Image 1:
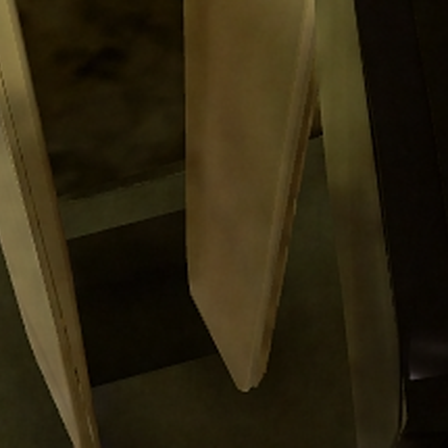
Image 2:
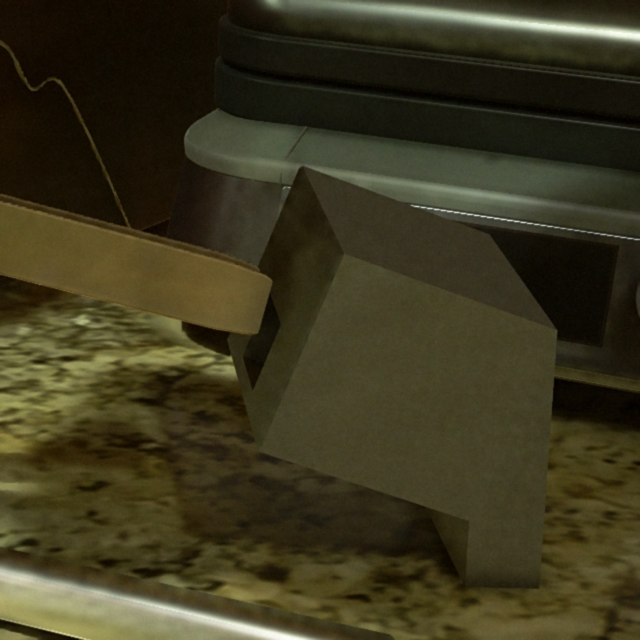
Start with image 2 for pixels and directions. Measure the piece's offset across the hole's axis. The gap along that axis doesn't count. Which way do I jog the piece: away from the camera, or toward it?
away

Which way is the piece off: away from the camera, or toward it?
toward

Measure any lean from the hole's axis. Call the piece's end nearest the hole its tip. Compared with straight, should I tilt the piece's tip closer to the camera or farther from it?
Farther from the camera.

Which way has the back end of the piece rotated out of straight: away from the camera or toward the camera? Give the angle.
Away from the camera, 2.2°

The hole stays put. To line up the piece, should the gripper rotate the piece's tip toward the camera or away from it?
Rotate the tip 2.2° away from the camera.

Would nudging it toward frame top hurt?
Yes

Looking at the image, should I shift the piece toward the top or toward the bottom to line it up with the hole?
Shift it toward the bottom of the image.

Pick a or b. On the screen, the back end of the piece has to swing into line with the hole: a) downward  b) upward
b

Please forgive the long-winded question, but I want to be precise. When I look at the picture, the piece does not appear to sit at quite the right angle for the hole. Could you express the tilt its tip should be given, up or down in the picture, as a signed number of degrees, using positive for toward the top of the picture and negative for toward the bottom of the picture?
-4.5°

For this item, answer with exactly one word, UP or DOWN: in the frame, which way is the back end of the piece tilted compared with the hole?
DOWN
